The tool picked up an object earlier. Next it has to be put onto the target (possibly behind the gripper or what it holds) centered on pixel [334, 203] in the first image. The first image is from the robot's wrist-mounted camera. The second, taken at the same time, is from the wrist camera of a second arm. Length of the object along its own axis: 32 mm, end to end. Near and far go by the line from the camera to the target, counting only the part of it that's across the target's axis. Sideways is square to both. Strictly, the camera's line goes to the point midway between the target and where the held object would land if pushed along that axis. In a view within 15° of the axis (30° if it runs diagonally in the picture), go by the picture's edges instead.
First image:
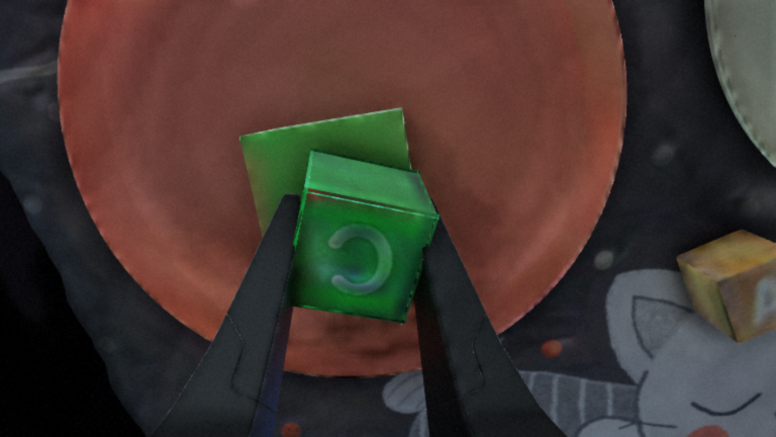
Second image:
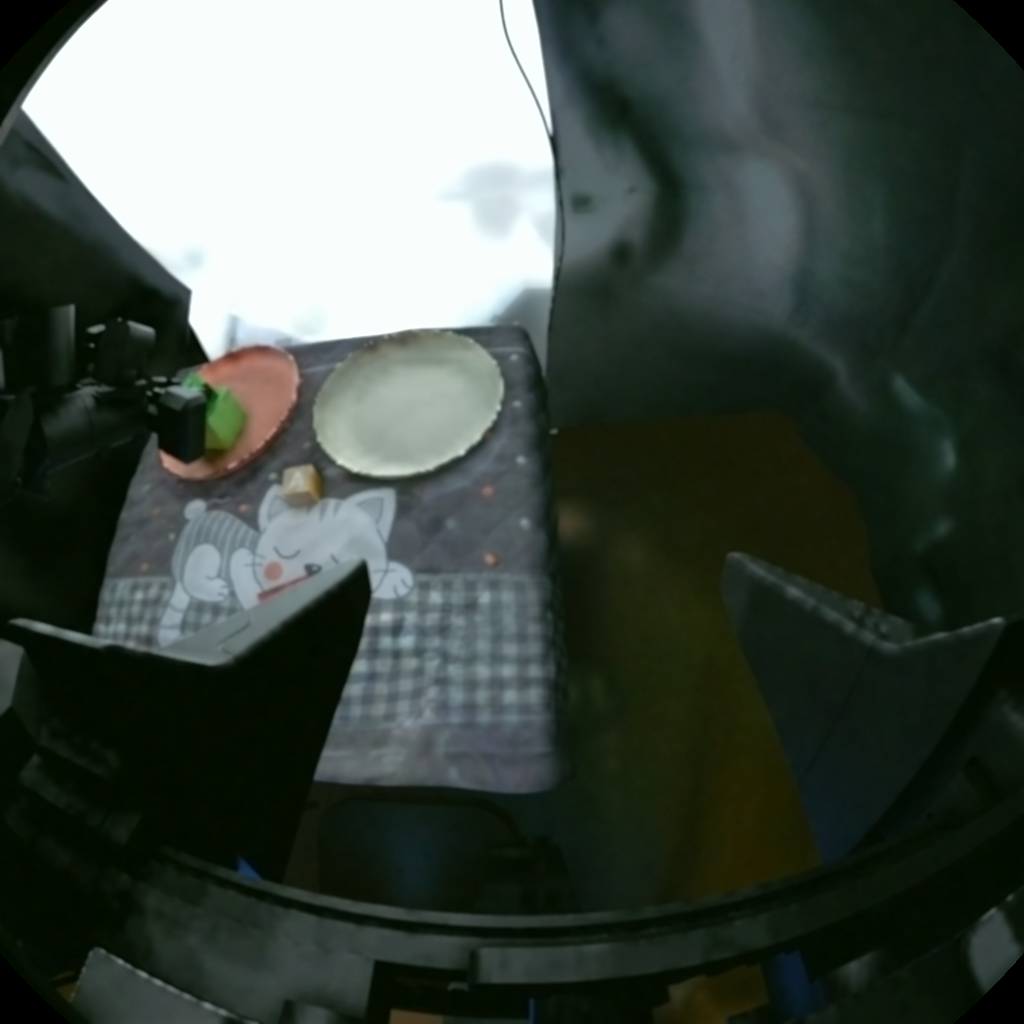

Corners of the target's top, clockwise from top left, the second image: (198, 386), (228, 386), (208, 422), (178, 421)
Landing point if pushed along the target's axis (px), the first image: (356, 204)

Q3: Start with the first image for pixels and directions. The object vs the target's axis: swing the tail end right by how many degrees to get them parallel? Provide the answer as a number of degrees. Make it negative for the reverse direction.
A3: -6

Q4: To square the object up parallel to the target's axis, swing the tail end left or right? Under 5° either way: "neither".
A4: Left
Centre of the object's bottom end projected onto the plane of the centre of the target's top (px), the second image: (206, 404)
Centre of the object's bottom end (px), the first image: (354, 208)
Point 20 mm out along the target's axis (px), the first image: (325, 220)
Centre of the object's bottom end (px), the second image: (204, 401)
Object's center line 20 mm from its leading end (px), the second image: (194, 392)

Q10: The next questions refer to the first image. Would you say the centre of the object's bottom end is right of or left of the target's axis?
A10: Right

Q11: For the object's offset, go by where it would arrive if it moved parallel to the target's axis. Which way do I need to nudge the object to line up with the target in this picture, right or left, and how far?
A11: Left, 6.6 mm
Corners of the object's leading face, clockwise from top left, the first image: (311, 146), (420, 170), (392, 263), (291, 245)
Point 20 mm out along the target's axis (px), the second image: (194, 392)

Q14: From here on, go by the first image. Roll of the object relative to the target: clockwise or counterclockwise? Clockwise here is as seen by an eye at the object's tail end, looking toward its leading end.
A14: Clockwise

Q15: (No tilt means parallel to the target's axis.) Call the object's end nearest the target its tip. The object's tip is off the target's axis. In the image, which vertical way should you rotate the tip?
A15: Down

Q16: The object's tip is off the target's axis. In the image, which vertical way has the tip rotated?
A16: Up

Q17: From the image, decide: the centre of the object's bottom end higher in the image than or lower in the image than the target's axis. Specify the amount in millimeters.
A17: 0.2 mm lower
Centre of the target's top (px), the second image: (203, 403)
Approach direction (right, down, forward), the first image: [0.02, -0.26, 0.97]
